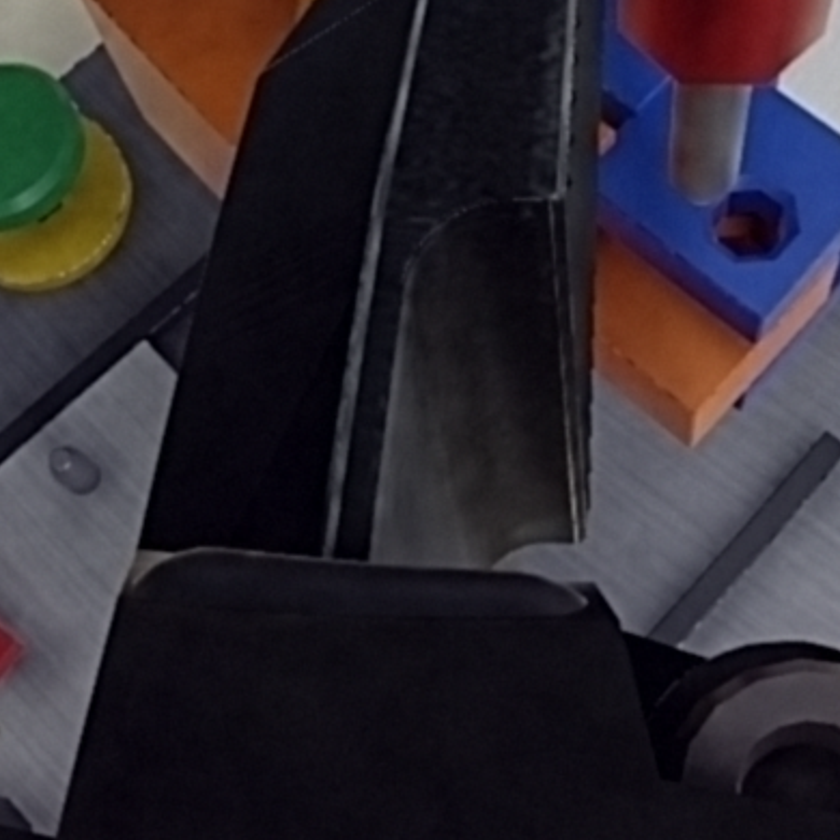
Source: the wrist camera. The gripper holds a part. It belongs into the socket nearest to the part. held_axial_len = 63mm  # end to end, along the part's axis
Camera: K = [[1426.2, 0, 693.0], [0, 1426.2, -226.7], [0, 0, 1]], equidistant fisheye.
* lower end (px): [700, 193]
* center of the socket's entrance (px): [749, 217]
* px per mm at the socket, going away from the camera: 8.9
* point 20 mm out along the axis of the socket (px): [766, 123]
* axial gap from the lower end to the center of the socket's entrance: 10 mm
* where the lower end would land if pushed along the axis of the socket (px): [695, 236]
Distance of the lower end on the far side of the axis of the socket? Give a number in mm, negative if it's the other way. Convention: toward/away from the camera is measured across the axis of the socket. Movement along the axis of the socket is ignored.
-3
